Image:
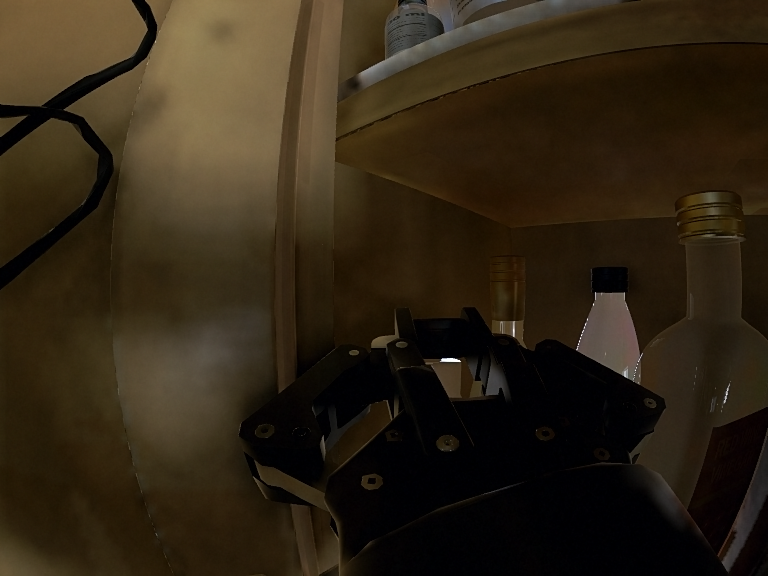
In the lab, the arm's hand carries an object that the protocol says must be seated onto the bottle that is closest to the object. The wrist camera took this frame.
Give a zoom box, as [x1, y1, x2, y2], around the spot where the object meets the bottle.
[380, 290, 480, 390]
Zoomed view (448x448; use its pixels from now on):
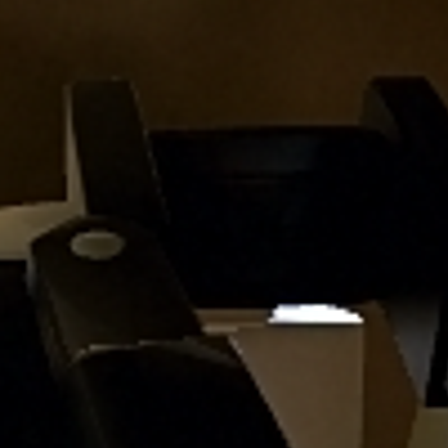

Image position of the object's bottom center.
[256, 300]

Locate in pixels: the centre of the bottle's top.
[253, 323]

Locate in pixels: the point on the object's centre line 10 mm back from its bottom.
[255, 211]

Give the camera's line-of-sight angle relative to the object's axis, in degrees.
86

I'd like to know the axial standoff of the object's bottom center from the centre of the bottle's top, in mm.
2.6

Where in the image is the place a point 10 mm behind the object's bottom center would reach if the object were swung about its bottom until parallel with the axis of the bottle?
[257, 212]

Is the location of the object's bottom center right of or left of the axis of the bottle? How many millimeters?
0.3 mm right

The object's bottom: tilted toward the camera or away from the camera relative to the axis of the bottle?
toward
